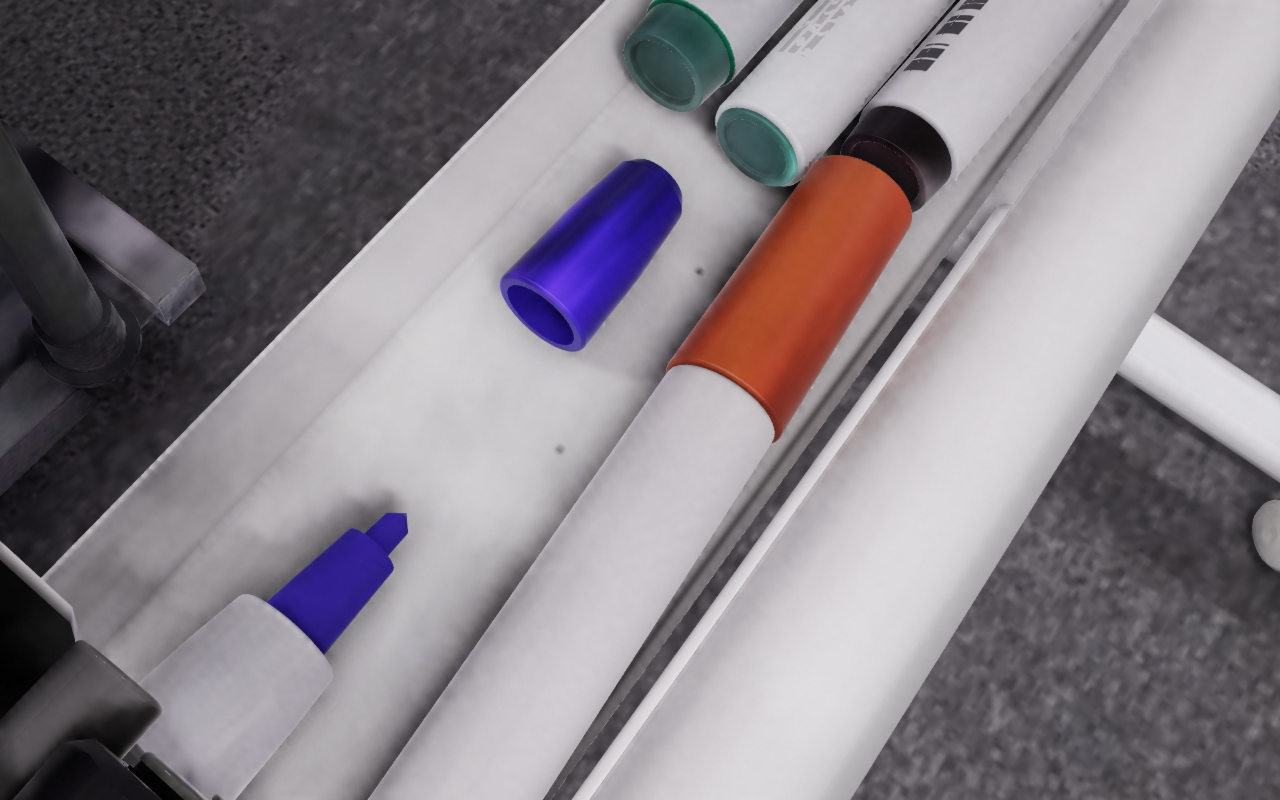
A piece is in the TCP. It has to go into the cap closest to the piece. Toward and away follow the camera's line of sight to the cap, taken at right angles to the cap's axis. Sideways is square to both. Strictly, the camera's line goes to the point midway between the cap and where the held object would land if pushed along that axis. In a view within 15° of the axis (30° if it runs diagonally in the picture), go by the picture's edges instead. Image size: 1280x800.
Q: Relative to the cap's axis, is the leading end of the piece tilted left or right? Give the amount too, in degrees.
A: Right, 3°
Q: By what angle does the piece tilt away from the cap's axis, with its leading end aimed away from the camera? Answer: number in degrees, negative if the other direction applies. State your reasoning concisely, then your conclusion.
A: If it were straight, the piece would be seen about 79° from end-on
It's seen about 71° from end-on
Its back end leans 79 - 71 = 8° towards the camera, so its leading end points away from the camera
Answer: 8
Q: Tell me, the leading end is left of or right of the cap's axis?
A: Right
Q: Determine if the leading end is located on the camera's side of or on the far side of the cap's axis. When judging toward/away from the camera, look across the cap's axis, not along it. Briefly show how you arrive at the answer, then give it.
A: Leading end at (406, 513), cap at (540, 315)
Gap along the axis ≈ 33.2 mm
Pushed straight in, it lands at (557, 337)
Its miss has a component of 5.2 px away from the camera
Scale that way ≈ 2.57 px/mm
Offset = 5.2 / 2.57 = 2.0 mm
Answer: Far side
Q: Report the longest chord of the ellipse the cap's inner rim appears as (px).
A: 84 px
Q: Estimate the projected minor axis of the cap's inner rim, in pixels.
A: 30 px
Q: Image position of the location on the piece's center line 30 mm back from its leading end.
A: (241, 684)
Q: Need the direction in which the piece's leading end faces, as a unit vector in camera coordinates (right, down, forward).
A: [0.58, -0.65, 0.50]
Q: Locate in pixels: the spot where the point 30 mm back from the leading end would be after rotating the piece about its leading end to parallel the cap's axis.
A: (249, 695)
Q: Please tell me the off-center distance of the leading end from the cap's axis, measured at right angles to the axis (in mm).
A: 4.4 mm
